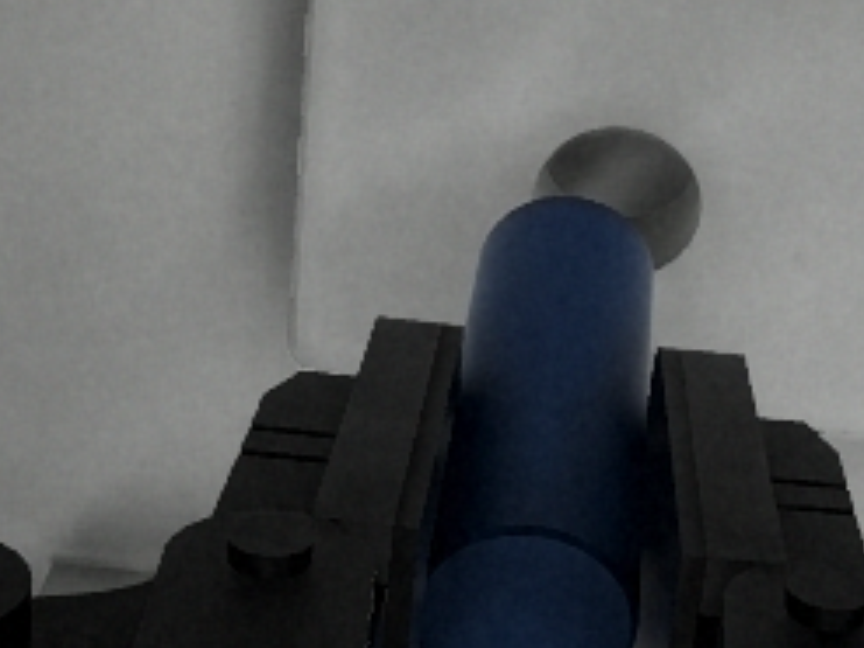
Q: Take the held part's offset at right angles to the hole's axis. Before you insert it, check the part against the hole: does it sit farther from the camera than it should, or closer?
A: Closer
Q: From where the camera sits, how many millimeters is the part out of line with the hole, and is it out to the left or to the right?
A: 4.2 mm, to the left
